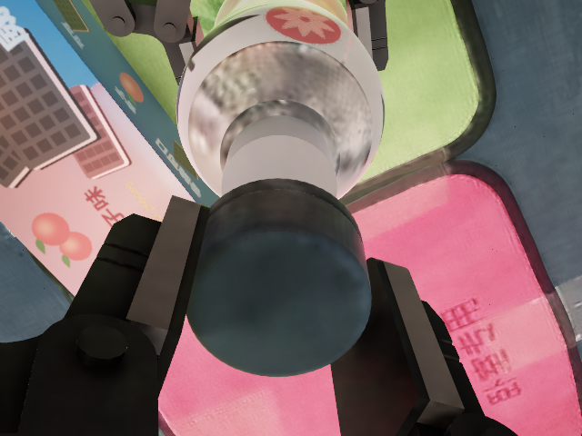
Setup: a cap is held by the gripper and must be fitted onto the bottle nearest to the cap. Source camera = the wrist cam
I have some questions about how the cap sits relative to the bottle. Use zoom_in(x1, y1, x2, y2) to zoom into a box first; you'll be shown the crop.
zoom_in(110, 40, 430, 360)
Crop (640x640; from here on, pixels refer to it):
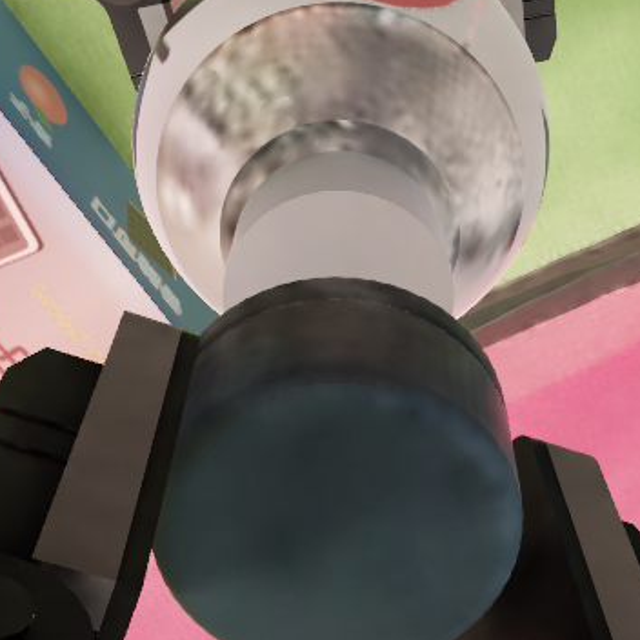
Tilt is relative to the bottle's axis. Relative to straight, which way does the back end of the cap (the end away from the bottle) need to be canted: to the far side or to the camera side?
Camera side
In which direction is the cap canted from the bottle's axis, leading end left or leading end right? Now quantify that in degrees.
0.6° left
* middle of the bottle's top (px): (338,301)
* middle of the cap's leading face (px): (336,427)
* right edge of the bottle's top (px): (454,303)
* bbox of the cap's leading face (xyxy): [165, 274, 504, 560]
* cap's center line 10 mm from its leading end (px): (336,489)
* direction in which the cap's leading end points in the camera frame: [-0.02, -0.48, 0.87]
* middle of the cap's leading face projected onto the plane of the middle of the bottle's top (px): (337,300)
